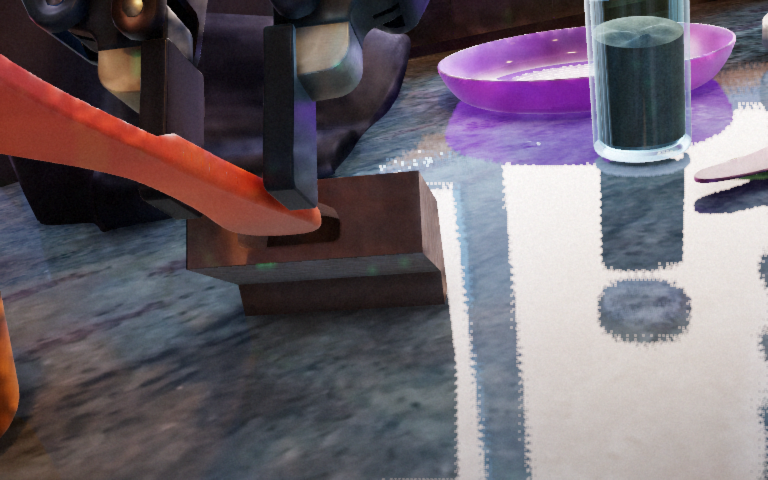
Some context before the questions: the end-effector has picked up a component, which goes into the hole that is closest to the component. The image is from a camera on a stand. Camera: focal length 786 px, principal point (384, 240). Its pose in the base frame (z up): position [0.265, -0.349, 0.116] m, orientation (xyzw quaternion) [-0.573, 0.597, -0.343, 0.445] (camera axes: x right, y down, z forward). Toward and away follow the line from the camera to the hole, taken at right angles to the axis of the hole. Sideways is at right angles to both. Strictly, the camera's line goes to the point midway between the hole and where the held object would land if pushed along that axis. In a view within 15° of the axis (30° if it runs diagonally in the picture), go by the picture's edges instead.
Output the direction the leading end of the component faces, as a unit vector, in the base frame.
[0.87, -0.07, -0.49]

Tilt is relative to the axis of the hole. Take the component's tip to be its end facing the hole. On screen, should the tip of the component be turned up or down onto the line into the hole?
down

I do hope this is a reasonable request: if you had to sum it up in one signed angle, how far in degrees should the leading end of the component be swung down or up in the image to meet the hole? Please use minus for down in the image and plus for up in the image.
-2°

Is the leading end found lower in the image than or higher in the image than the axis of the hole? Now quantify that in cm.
0.04 cm higher

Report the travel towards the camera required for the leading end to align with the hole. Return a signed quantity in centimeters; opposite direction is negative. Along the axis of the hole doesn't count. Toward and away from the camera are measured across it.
-0.07

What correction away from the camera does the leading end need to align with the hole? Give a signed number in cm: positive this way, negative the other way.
0.07

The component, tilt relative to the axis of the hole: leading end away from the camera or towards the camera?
away

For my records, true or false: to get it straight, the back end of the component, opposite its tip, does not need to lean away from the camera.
False

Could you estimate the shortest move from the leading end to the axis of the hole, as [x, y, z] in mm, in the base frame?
[0.1, 0.8, 0.0]
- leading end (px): (289, 220)
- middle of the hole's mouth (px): (288, 221)
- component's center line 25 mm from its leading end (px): (259, 207)
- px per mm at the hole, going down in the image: 3.6
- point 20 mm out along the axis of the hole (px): (263, 207)
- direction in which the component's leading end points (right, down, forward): [0.18, 0.11, 0.98]
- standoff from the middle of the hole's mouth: 0.10 cm
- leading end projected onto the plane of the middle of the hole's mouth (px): (290, 221)
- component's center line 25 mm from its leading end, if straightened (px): (258, 202)
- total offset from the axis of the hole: 0.08 cm
